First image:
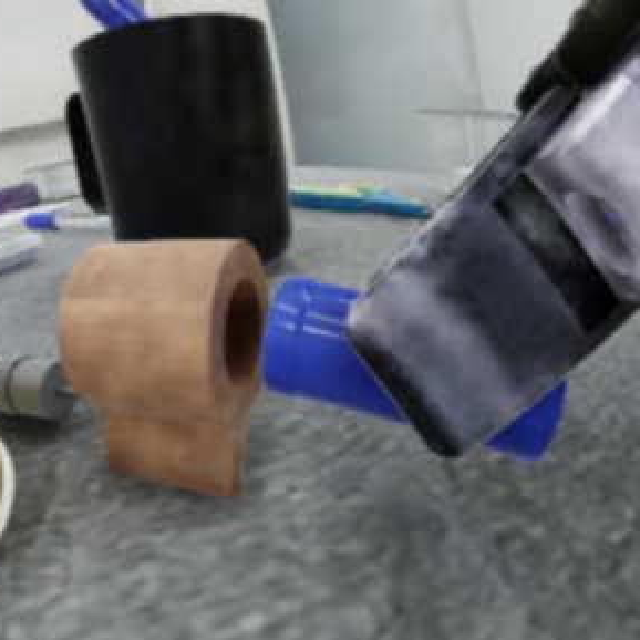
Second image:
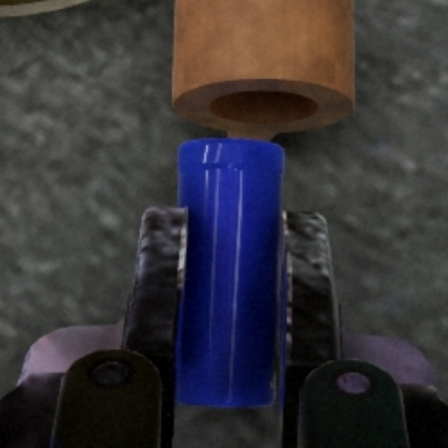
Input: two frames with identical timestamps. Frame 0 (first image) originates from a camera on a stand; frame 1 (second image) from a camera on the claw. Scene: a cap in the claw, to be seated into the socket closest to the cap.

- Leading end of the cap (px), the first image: [278, 333]
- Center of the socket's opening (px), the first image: [244, 334]
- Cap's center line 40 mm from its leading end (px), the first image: [545, 404]
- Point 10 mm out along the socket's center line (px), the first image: [305, 339]
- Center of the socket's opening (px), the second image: [263, 107]
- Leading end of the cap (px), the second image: [231, 145]
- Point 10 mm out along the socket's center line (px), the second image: [263, 166]
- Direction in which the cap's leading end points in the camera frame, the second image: [0.02, -0.98, 0.20]
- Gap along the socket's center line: 7.1 mm
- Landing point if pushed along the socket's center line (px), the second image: [232, 103]
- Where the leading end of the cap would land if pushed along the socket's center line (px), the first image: [232, 329]

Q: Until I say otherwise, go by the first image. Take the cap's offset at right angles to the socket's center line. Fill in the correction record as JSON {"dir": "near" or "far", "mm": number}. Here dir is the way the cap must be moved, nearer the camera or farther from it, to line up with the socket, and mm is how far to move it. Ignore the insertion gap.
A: {"dir": "far", "mm": 5.6}

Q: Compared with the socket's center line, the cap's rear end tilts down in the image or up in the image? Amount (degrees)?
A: Down, 7 degrees

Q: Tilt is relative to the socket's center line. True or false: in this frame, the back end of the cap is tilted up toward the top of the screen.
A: False

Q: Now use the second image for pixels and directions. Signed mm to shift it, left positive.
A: -5.2 mm

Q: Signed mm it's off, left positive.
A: 5.2 mm
